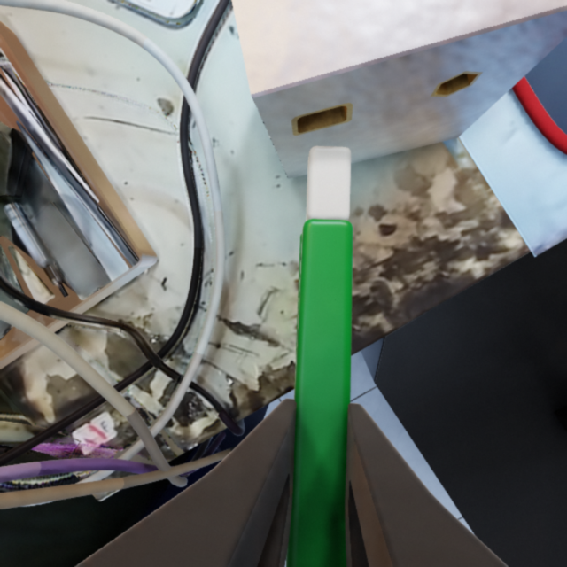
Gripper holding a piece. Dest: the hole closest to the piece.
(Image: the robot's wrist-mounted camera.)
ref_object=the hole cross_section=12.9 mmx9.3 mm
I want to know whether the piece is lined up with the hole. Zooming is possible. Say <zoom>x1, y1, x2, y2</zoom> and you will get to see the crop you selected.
<zoom>180, 10, 510, 340</zoom>
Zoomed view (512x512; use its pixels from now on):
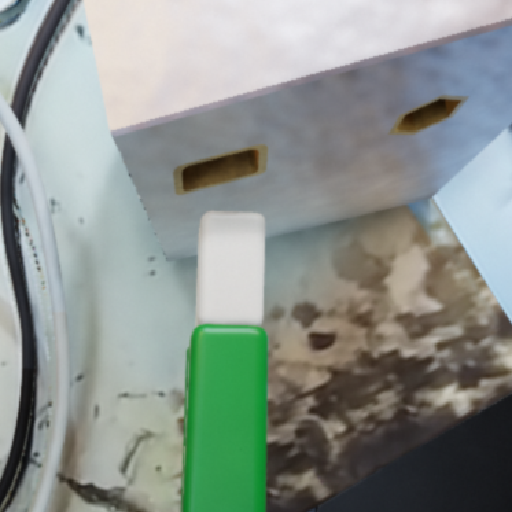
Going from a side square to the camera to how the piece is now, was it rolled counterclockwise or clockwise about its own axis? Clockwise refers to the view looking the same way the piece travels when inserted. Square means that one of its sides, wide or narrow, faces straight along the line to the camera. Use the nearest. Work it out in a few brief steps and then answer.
Across its leading end, its midline runs from (200, 218) to (262, 220)
Square to the camera, that would run from (199, 220) to (263, 219)
So it's rolled about 7° clockwise
Final answer: clockwise
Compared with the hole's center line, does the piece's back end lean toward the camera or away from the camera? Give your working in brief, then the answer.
If it were straight, the piece would be seen about 73° from end-on
It's seen about 64° from end-on
Its back end leans 73 - 64 = 9° toward the camera, so its leading end points away from the camera
Final answer: toward
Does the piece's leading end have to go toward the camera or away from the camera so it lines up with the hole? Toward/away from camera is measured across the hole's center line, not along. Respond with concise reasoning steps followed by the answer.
Leading end at (231, 219), hole at (220, 170)
Gap along the axis ≈ 9.7 mm
Pushed straight in, it lands at (218, 155)
Its miss has a component of 14.5 px toward the camera
Scale that way ≈ 2.73 px/mm
Offset = 14.5 / 2.73 = 5.3 mm
Final answer: away
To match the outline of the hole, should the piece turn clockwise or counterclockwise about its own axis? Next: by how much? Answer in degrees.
7 deg counterclockwise
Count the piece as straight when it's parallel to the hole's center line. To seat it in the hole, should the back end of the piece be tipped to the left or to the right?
right
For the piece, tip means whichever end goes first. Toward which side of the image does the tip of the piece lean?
Right
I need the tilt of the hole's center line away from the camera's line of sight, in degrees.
68
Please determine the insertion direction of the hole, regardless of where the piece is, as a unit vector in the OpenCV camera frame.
[-0.20, -0.98, -0.04]
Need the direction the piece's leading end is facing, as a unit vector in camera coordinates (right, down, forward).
[0.04, -1.00, 0.06]
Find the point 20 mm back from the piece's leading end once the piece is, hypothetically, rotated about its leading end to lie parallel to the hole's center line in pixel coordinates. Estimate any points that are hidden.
(256, 348)
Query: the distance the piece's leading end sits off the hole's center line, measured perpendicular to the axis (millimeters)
5.3
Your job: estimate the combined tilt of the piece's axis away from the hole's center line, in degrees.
15
